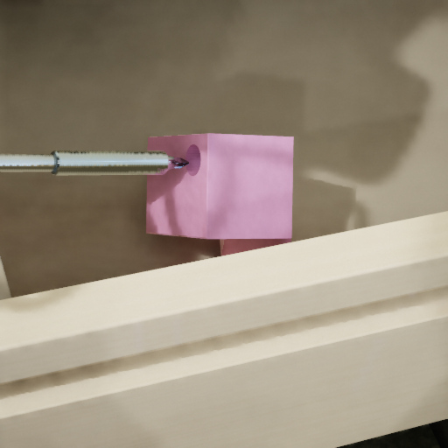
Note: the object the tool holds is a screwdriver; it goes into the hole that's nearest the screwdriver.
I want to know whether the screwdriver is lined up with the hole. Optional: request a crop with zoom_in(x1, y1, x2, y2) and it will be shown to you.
zoom_in(90, 110, 210, 230)
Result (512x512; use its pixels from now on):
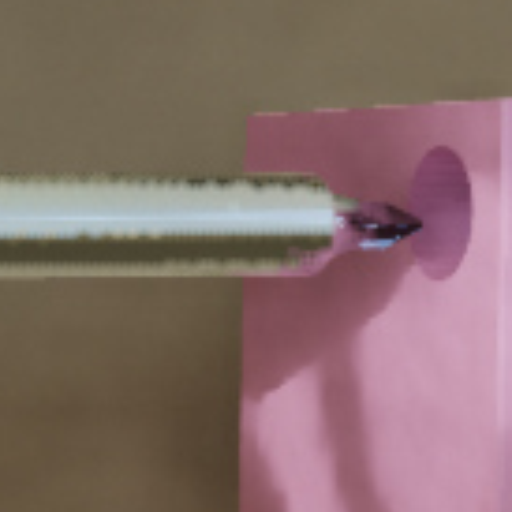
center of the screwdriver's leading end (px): (420, 224)
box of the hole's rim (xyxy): [407, 145, 472, 281]
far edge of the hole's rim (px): (407, 212)
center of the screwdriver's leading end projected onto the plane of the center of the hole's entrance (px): (425, 224)
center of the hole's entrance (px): (439, 213)
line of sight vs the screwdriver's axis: 61°
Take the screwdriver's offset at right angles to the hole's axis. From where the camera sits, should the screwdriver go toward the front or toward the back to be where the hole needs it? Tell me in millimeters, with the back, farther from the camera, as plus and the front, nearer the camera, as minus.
-3 mm
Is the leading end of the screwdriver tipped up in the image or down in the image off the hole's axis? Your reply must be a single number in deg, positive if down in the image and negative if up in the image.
-1
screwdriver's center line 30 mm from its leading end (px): (129, 224)
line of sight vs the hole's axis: 61°
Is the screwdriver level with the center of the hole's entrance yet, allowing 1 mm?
yes
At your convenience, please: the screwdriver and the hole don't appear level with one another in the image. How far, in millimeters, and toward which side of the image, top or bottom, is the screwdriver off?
Toward the bottom, 1 mm
